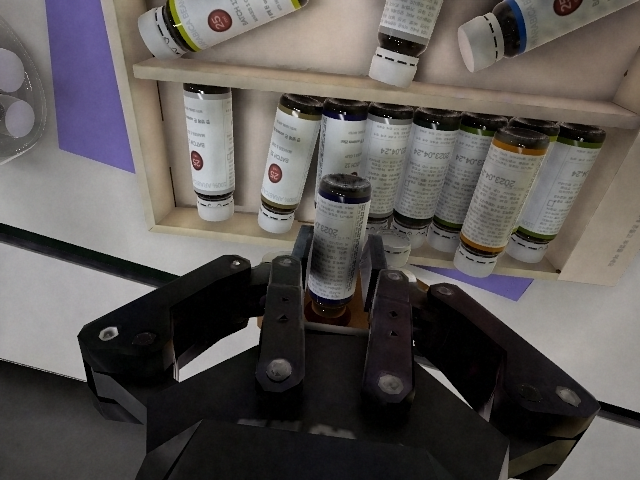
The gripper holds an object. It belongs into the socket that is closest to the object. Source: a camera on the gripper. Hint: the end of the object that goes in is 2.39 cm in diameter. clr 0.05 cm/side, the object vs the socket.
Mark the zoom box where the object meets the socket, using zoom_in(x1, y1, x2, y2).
zoom_in(220, 140, 440, 360)
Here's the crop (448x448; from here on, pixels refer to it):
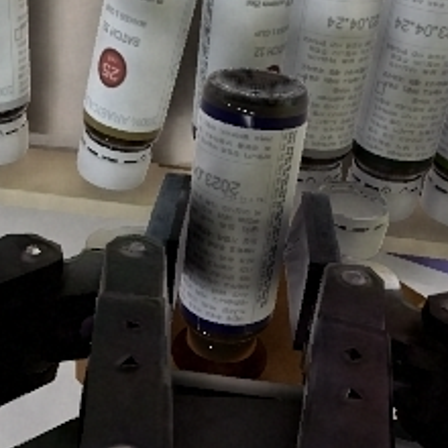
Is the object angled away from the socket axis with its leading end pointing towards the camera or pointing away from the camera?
Towards
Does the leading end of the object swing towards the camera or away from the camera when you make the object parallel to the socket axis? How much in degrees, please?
Away, 5 deg
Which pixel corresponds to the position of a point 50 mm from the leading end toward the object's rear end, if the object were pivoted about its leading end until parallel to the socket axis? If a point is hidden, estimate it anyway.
(245, 174)
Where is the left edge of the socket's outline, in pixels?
(172, 344)
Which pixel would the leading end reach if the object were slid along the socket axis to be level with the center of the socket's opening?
(220, 342)
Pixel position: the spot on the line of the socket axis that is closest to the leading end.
(220, 349)
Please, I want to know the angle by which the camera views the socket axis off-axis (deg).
47 deg
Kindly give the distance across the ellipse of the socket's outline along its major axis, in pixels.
96 px
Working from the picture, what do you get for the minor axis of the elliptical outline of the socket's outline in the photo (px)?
67 px
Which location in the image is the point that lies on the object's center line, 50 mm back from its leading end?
(245, 165)
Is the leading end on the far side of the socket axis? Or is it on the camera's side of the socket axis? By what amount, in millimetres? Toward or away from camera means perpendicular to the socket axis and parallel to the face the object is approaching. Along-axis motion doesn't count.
Far side, 3.7 mm
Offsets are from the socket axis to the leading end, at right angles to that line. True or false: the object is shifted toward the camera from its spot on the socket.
False
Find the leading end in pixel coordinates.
(221, 339)
